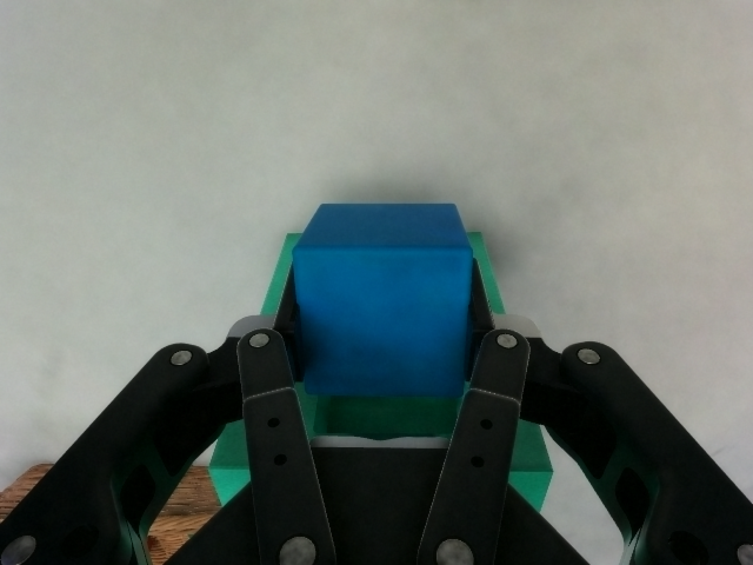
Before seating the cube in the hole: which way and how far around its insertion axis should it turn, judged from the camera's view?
counterclockwise 2°
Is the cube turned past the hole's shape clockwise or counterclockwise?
clockwise
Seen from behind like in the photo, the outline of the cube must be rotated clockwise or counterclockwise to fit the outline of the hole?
counterclockwise
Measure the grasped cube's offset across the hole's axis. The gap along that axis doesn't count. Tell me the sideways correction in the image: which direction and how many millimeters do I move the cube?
Right, 2.4 mm
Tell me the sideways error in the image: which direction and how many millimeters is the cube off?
Left, 2.4 mm
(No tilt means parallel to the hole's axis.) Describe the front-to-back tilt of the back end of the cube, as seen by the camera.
Leaning away from the camera
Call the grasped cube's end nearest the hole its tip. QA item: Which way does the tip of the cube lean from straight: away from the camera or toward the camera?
The tip leans 12° toward the camera.
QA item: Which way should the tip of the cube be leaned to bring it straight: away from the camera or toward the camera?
The tip should be leaned 12° away from the camera.
